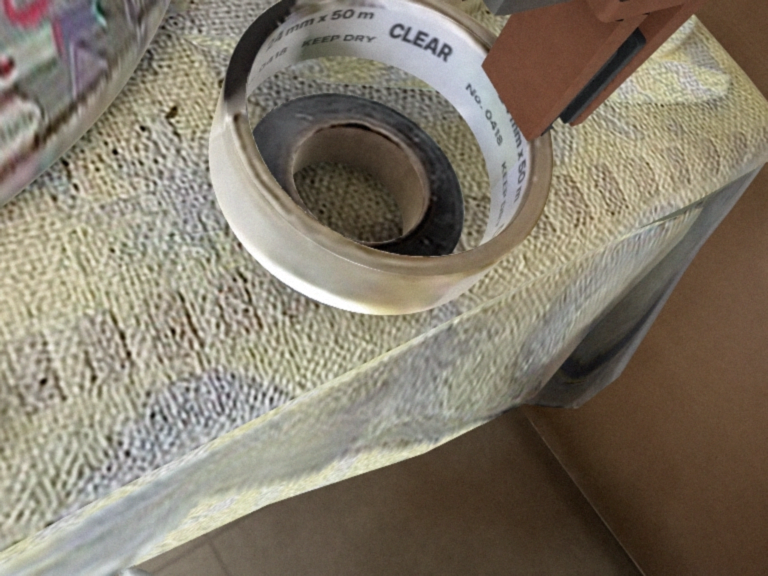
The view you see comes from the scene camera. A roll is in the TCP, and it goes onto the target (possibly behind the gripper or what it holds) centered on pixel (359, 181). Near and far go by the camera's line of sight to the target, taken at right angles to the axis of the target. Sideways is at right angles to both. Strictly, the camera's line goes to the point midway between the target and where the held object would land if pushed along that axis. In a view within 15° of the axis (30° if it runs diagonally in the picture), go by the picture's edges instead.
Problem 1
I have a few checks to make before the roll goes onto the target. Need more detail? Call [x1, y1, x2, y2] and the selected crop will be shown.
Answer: [100, 0, 550, 450]
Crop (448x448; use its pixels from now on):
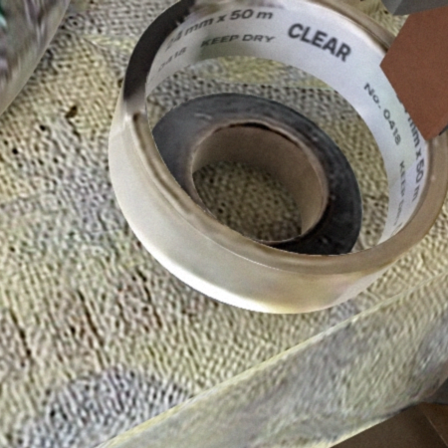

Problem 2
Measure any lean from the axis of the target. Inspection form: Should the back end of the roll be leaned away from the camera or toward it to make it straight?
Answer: The back end should be leaned 3° away from the camera.

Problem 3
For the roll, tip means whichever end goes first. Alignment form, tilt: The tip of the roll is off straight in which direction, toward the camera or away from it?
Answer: The tip is off straight by 3° away from the camera.

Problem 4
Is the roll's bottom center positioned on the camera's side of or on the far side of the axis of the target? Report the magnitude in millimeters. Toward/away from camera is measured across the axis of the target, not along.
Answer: 0.7 mm to the far side

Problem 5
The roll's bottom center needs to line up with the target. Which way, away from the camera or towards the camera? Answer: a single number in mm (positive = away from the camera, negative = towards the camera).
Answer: -0.7

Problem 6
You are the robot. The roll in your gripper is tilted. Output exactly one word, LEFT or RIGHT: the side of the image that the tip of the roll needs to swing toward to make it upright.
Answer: RIGHT

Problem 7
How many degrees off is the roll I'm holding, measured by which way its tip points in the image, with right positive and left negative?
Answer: -3°

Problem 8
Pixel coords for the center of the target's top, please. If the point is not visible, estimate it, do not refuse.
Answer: (258, 180)

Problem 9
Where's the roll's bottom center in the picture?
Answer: (266, 167)

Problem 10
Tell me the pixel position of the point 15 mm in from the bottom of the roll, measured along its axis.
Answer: (282, 140)

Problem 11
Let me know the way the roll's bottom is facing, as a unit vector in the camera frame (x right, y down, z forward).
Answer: [-0.33, 0.37, 0.87]

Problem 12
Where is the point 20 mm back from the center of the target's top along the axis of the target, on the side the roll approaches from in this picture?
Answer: (277, 141)

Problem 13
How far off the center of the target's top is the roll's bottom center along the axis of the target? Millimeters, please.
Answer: 6.6 mm

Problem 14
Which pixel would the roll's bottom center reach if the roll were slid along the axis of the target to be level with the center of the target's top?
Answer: (260, 179)

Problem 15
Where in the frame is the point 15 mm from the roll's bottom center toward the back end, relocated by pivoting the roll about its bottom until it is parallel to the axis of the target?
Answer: (281, 136)

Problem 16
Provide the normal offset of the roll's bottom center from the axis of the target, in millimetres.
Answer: 0.8
